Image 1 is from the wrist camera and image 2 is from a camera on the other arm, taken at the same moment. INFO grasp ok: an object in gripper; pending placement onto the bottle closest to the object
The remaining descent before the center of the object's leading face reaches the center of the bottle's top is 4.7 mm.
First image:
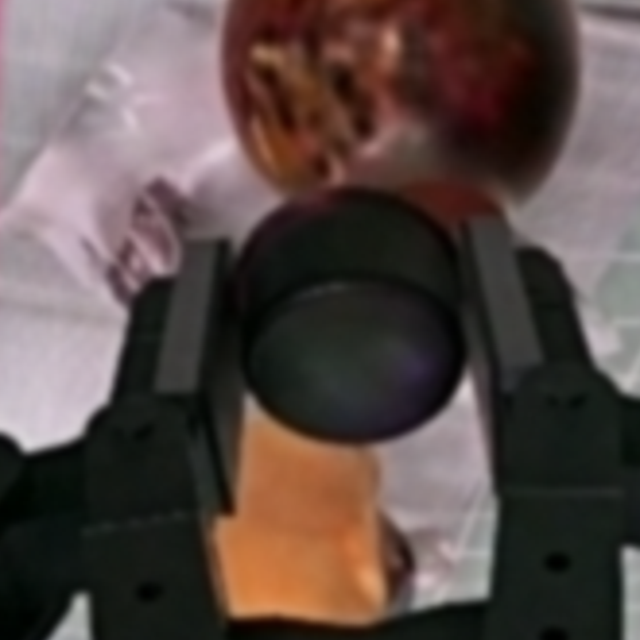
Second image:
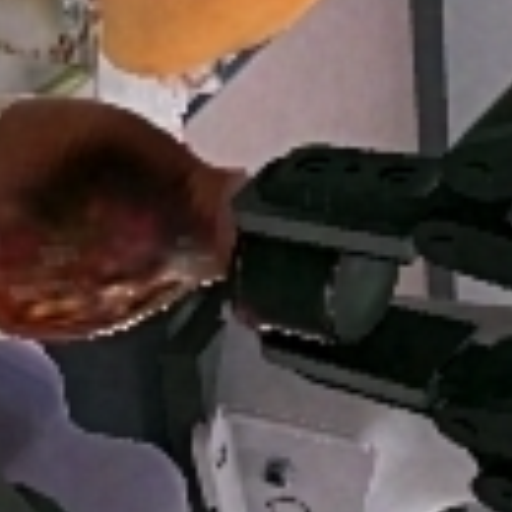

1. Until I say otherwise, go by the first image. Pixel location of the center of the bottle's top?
[423, 244]
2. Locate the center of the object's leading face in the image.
[348, 280]
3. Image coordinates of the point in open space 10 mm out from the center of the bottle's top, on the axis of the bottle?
[430, 294]
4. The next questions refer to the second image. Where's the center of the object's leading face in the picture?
[269, 261]
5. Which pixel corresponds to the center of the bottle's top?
[237, 225]
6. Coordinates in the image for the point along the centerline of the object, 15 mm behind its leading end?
[337, 274]
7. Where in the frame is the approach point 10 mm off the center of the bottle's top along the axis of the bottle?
[286, 226]
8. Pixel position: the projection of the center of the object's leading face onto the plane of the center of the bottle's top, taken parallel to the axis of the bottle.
[247, 259]
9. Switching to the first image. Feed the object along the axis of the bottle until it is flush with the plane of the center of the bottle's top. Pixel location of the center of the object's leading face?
[347, 257]
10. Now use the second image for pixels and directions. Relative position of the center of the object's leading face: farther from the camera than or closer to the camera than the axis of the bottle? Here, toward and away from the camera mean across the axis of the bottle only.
Farther
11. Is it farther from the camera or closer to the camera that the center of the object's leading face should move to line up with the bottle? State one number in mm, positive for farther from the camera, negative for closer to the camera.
-8
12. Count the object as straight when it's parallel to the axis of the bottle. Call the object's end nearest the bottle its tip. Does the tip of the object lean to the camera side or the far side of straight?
It leans to the far side, by 11°.
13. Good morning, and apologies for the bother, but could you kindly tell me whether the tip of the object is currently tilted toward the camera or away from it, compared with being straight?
Away
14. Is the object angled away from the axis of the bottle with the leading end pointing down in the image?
No
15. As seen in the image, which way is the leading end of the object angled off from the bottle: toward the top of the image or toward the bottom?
top
